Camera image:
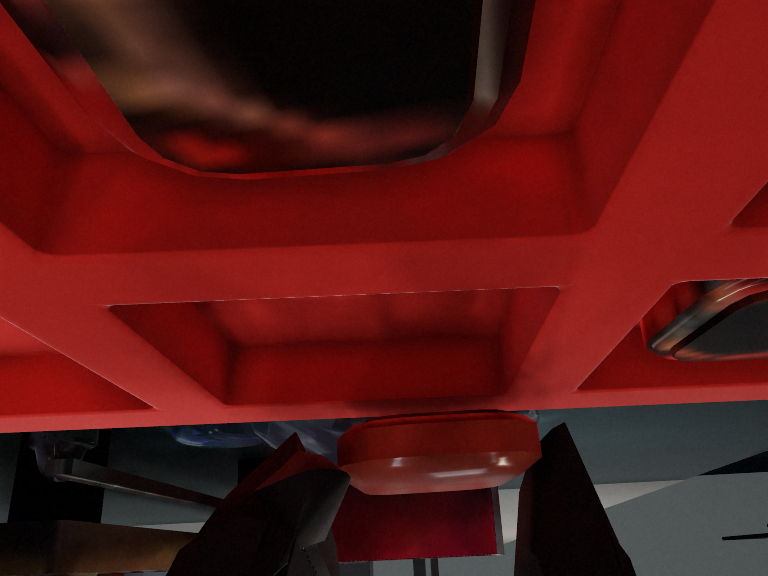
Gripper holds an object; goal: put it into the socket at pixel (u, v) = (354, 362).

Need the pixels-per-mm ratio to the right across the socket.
6.8

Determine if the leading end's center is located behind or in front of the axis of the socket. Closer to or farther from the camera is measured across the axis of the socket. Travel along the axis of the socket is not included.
Behind

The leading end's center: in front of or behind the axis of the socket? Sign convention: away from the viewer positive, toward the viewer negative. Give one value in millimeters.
+23

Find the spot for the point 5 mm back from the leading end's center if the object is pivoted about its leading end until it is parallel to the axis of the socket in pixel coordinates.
(434, 457)

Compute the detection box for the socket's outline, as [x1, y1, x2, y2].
[103, 286, 577, 408]

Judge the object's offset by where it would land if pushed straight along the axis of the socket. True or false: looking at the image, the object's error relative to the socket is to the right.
True

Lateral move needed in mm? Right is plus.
-12 mm

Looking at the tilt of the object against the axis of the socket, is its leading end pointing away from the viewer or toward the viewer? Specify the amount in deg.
Toward, 1.2°

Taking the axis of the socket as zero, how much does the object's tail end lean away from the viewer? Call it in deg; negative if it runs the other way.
+1.2

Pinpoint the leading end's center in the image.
(432, 428)

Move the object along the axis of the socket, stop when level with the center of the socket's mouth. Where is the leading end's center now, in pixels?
(429, 395)

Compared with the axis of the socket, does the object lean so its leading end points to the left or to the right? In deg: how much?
Left, 1.0°

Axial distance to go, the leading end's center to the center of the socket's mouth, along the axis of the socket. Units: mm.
6 mm

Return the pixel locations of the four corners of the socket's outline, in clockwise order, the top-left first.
(103, 307), (577, 286), (505, 395), (218, 408)

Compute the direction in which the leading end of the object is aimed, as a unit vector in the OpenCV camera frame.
[-0.06, -0.93, 0.36]

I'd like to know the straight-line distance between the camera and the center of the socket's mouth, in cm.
9.9 cm

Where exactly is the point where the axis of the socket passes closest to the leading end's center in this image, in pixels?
(355, 402)

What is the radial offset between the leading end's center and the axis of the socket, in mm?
26 mm
